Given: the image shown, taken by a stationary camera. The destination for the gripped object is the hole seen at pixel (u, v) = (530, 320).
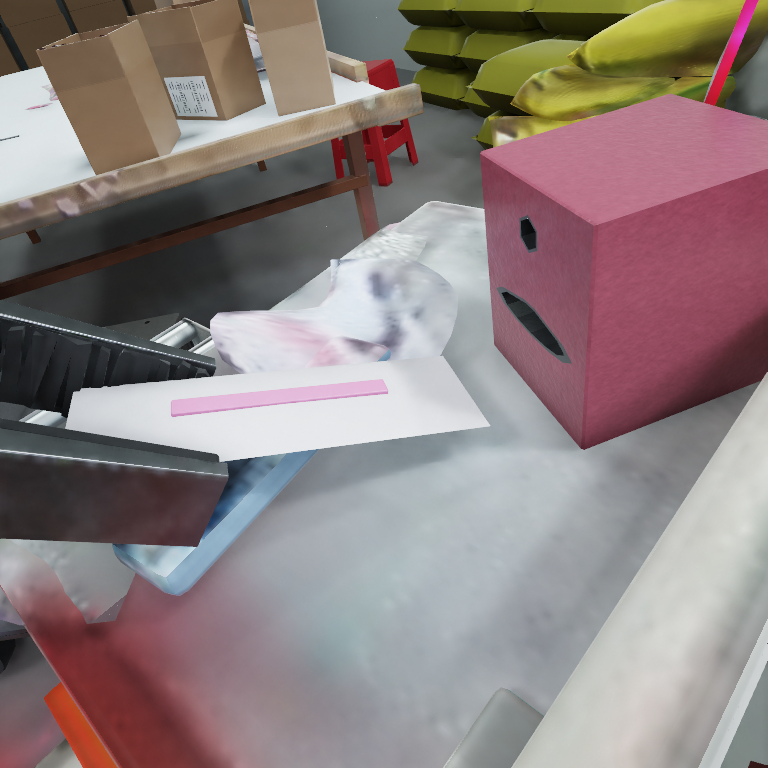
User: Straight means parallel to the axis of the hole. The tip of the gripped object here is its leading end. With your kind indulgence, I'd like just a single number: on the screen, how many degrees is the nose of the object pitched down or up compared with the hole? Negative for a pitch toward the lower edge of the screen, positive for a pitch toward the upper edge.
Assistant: -13°

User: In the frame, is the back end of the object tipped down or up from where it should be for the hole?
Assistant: up

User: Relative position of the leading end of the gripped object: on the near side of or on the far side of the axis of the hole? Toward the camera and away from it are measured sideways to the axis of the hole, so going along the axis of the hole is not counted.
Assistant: Far side

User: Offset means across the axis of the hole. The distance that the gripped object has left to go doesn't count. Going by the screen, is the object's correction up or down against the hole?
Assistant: The correction is up on the screen.

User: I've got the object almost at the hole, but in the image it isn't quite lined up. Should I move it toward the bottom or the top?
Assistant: top

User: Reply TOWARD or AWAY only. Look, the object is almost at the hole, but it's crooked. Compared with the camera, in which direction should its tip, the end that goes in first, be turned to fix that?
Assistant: TOWARD
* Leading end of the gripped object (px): [464, 388]
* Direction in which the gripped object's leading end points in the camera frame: [0.95, -0.10, 0.28]
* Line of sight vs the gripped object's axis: 66°
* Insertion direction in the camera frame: [0.94, -0.33, 0.12]
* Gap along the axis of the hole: 0.0190 m
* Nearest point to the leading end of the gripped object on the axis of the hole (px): [457, 345]
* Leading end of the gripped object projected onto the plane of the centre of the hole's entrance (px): [533, 363]
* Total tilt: 16°
